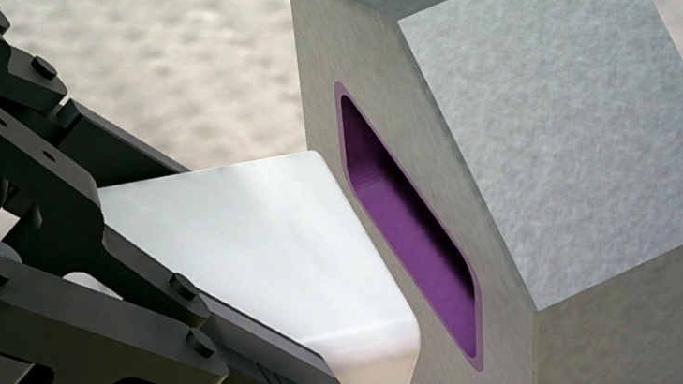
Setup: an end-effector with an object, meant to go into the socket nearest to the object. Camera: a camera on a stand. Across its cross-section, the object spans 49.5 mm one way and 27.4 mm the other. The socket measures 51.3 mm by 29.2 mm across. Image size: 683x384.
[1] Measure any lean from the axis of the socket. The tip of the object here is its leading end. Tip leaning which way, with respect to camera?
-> Away from the camera.

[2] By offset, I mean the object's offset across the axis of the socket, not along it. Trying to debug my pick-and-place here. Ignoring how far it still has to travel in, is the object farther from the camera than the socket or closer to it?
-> Closer

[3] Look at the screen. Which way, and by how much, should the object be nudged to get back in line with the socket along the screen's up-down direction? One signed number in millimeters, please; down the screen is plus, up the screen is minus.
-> -6 mm

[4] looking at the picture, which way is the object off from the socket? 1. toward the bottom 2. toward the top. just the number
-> 1

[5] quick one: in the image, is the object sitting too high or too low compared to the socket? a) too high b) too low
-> b

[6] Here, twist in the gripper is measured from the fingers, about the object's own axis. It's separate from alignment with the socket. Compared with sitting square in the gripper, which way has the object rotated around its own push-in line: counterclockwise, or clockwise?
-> It has rotated clockwise, by 10 degrees.

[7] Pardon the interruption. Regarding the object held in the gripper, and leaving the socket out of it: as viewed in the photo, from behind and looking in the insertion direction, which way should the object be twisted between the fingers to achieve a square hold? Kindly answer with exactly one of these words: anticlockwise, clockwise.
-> anticlockwise

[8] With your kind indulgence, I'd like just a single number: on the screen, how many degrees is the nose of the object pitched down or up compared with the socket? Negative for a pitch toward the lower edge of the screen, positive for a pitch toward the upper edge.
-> -11°
